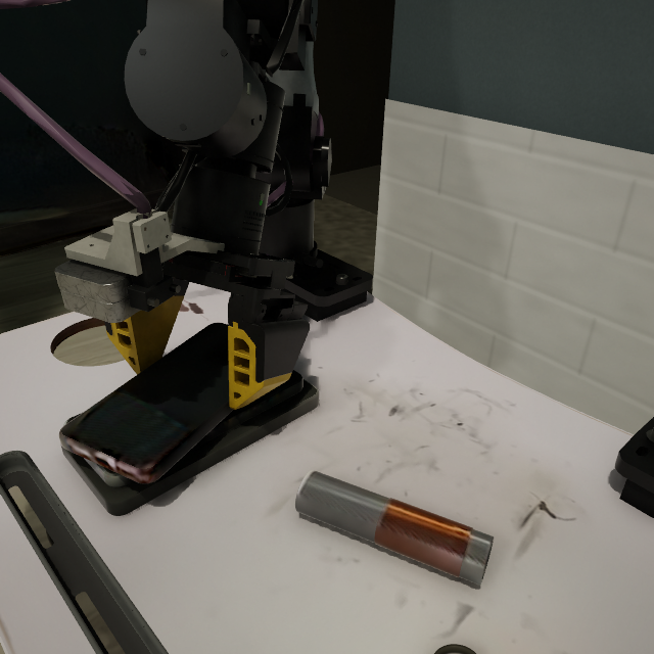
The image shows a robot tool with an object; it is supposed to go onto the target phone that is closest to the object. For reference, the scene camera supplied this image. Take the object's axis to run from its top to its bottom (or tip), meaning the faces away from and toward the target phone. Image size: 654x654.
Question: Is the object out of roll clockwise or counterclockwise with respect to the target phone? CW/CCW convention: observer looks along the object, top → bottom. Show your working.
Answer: Across its bottom, its midline runs from (146, 380) to (233, 410)
Matched to the target phone, that would run from (160, 372) to (220, 419)
So it's rolled about 19° counterclockwise
So: counterclockwise

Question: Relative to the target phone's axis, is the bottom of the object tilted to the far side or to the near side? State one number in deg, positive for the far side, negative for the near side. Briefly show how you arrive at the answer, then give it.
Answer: Bottom at (188, 394)
10 mm back along its center line: (187, 382)
If it were straight, that would be at (187, 382)
The difference has a component of 0.2 px to the far side
At about 0.87 px/mm, that's 0.2 / 0.87 = 0.2 mm
Its top leans asin(0.2 / 10) = 1° that way, so its bottom points to the near side
So: -1
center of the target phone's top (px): (190, 398)
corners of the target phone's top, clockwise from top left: (57, 421), (247, 339), (307, 377), (109, 481)
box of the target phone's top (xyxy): [57, 339, 307, 481]
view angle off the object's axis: 55 degrees
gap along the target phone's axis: 3.3 mm
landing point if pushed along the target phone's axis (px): (189, 398)
